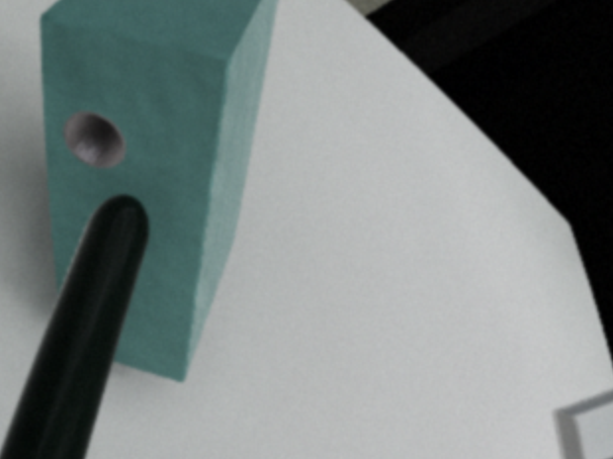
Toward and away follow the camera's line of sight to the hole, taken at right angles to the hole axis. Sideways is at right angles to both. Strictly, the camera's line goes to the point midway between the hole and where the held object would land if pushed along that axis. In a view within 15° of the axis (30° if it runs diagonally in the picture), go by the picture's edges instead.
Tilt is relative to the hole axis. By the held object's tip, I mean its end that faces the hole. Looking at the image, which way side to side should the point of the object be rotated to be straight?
Right

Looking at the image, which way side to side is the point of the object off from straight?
Left

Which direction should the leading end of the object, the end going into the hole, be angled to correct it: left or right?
right

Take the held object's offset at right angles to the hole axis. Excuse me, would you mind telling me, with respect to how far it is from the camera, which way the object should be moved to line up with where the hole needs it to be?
Farther from the camera

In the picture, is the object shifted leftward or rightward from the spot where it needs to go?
It's shifted rightward.

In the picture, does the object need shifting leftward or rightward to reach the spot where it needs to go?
It needs shifting leftward.

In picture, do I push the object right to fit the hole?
No
